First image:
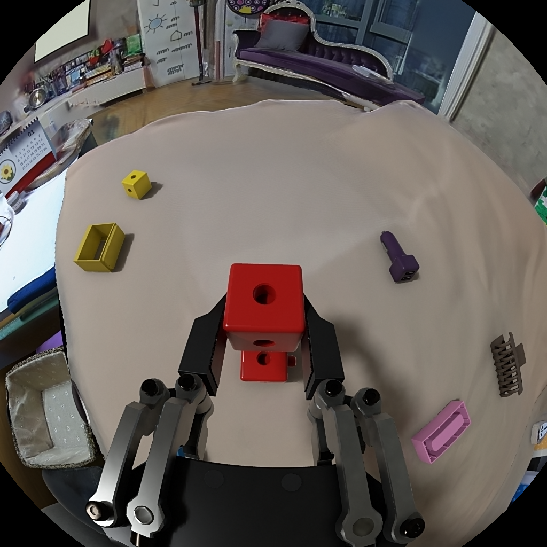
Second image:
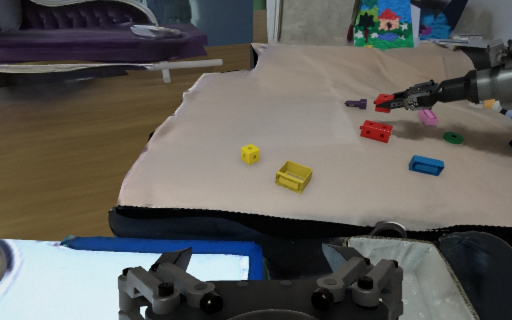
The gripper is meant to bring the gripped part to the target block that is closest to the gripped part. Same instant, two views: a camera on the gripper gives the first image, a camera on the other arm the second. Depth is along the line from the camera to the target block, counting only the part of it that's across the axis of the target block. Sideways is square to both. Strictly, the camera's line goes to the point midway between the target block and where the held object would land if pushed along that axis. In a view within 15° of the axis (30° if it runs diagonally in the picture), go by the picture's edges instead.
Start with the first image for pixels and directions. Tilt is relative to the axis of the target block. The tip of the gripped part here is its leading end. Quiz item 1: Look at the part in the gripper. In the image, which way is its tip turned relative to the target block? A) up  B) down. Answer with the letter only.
B
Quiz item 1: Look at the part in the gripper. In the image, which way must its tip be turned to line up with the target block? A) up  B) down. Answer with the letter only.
A
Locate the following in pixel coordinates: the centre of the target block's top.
[265, 335]
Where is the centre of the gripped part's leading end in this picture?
[265, 323]
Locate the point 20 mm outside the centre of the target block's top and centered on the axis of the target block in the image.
[265, 328]
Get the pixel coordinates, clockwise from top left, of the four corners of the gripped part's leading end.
[237, 296], [294, 297], [296, 352], [232, 351]
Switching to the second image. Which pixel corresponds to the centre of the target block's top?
[377, 125]
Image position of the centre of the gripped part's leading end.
[383, 109]
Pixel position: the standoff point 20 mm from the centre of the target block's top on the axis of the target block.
[379, 118]
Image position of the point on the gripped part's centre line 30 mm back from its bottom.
[385, 98]
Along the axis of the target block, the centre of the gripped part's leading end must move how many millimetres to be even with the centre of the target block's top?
Hard to tell from this far: probably 35 to 54 mm. A closer look would settle it.
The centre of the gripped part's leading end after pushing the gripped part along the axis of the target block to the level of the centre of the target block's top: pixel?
[379, 125]
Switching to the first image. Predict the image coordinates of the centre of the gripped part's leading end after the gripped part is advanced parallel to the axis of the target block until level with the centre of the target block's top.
[265, 339]
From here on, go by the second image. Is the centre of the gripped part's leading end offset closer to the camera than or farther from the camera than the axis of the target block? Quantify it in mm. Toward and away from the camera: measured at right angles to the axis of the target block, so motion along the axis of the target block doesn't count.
closer, 0.2 mm
